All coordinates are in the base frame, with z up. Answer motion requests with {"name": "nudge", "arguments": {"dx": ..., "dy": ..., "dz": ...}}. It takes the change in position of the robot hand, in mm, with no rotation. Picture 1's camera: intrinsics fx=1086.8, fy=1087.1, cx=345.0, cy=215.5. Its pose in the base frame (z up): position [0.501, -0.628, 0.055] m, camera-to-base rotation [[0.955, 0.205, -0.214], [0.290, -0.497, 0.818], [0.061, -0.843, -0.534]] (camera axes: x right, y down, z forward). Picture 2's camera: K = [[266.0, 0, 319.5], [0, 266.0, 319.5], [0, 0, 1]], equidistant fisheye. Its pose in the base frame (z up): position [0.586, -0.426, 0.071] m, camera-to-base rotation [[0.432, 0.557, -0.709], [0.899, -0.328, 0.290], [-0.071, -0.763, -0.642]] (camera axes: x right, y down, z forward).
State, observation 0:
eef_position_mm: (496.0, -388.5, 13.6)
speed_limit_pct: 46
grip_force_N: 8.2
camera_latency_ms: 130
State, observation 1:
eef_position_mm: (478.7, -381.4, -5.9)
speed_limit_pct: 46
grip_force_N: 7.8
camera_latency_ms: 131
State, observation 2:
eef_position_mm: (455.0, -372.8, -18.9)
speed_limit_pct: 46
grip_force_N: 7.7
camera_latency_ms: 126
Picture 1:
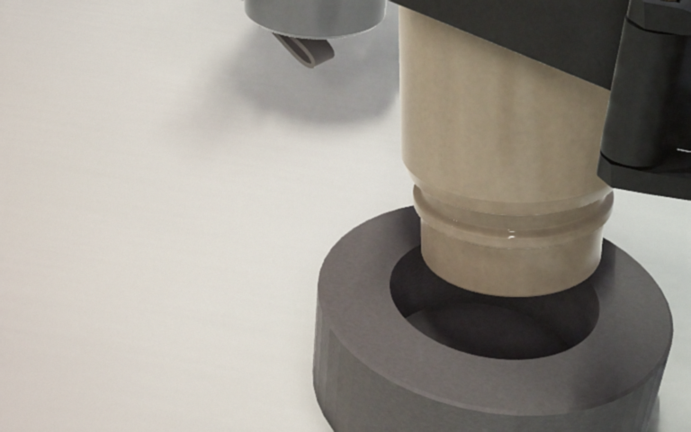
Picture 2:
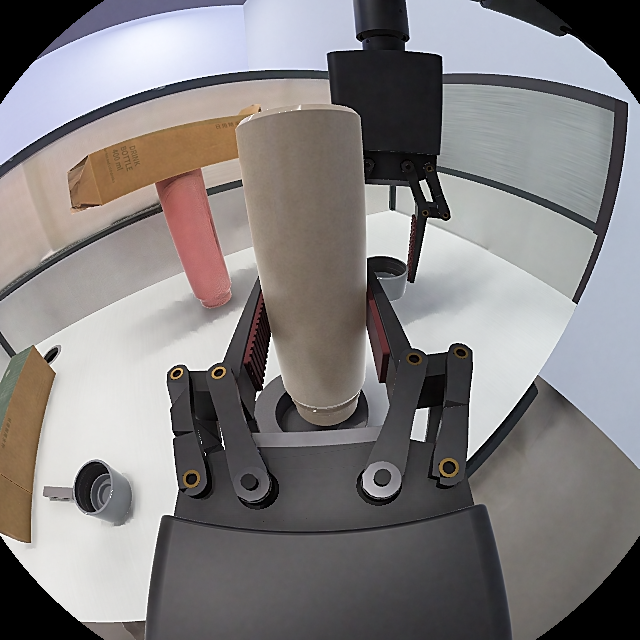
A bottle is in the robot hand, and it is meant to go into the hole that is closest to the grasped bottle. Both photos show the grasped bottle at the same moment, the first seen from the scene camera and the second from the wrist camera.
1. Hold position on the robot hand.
{"name": "nudge", "arguments": {"dx": 0.0, "dy": 0.0, "dz": 0.0}}
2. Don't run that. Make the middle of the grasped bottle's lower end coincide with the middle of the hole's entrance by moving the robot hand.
{"name": "nudge", "arguments": {"dx": -1.1, "dy": -14.4, "dz": -4.1}}
